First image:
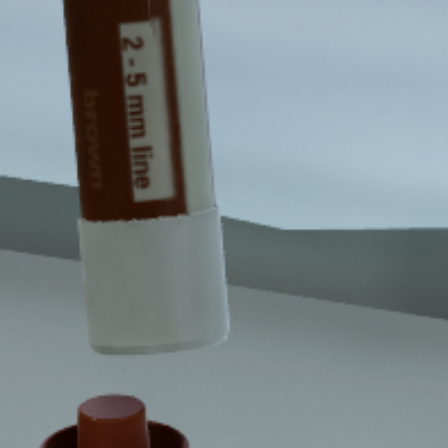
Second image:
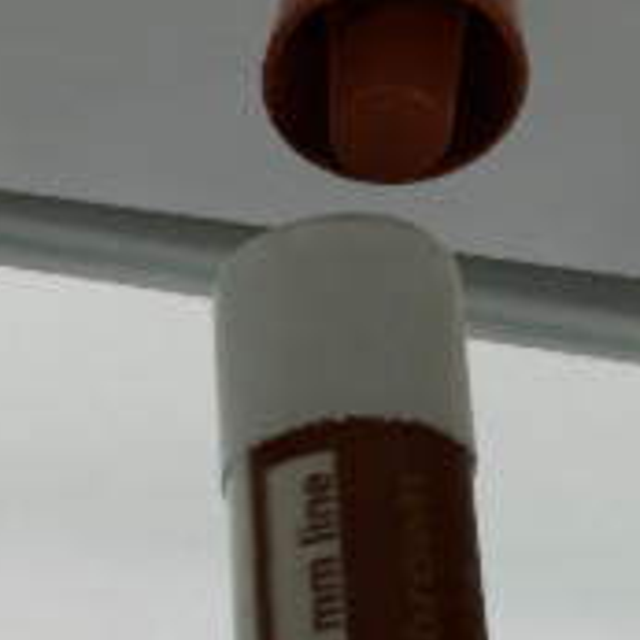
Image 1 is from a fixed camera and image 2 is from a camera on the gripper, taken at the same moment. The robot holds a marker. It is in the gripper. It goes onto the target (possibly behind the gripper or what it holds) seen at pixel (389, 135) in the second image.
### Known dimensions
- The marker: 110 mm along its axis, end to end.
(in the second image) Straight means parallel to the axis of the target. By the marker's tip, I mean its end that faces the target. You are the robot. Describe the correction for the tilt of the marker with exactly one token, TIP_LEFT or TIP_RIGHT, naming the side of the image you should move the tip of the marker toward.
TIP_RIGHT
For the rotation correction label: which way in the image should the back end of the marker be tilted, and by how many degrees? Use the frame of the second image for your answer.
Left, 7°
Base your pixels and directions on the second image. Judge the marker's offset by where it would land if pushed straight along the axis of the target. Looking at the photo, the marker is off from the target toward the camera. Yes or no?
No
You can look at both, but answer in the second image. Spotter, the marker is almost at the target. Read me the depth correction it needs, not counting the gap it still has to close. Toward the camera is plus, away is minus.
+9.5 mm
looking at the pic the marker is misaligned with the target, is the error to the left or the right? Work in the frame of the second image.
to the left
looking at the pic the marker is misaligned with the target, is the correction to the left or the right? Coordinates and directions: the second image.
to the right
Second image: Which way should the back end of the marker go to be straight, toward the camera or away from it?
Toward the camera, by 13°.
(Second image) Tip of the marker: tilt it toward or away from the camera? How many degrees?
Away, 13°
